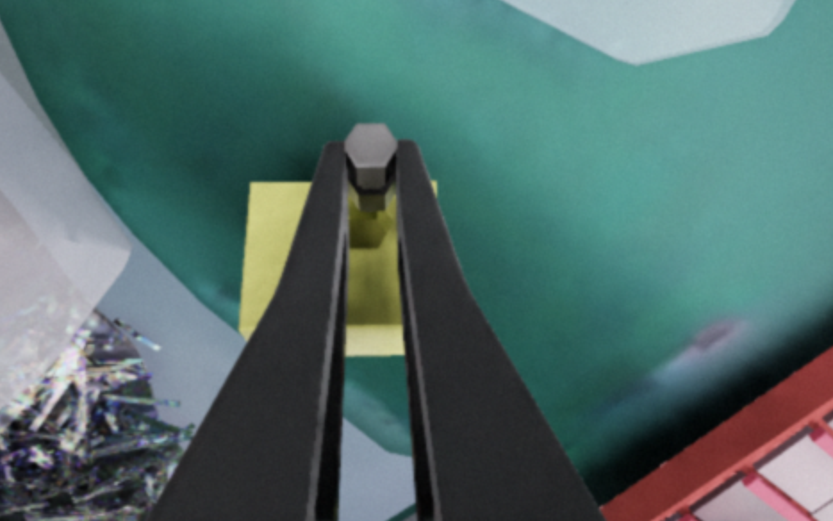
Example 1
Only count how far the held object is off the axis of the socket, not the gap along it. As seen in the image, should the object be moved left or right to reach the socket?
Left

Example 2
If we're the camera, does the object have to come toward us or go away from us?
toward us
